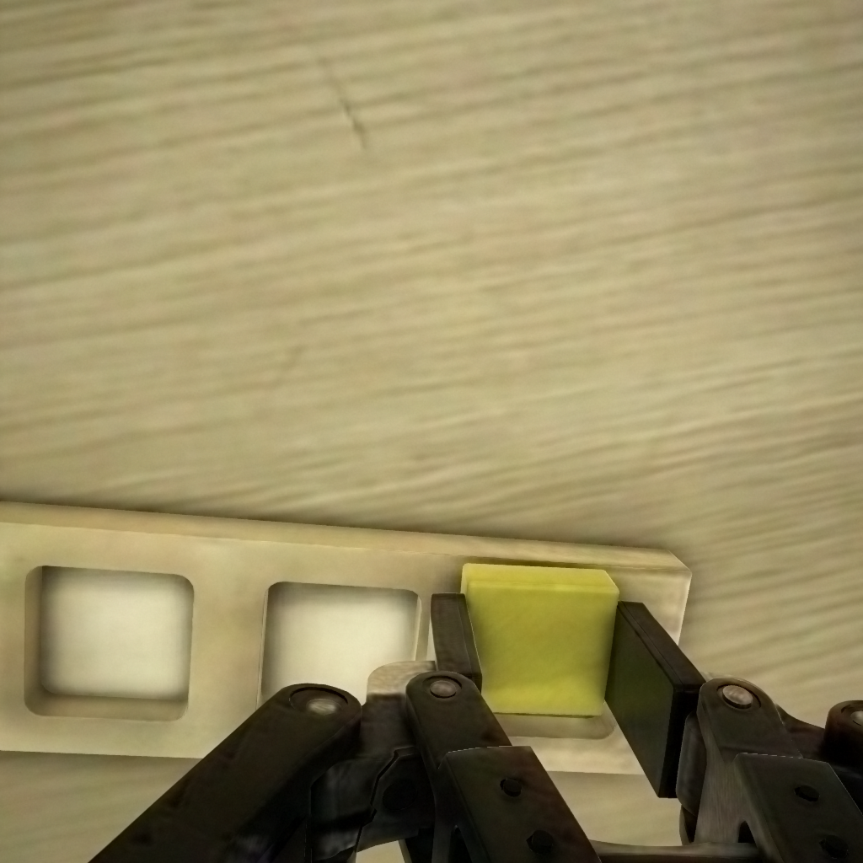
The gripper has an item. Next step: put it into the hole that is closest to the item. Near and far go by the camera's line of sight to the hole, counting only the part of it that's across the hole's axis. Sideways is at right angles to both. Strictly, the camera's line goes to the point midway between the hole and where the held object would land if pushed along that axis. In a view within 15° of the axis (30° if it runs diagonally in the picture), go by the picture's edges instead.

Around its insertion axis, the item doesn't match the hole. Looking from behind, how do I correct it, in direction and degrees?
Clockwise by 2°
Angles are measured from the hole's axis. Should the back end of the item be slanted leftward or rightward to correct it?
It should be slanted rightward.
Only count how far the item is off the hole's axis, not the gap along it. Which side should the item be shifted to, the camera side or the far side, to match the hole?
The far side, 17.3 mm.
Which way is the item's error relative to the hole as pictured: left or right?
Left
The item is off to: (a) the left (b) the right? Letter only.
a
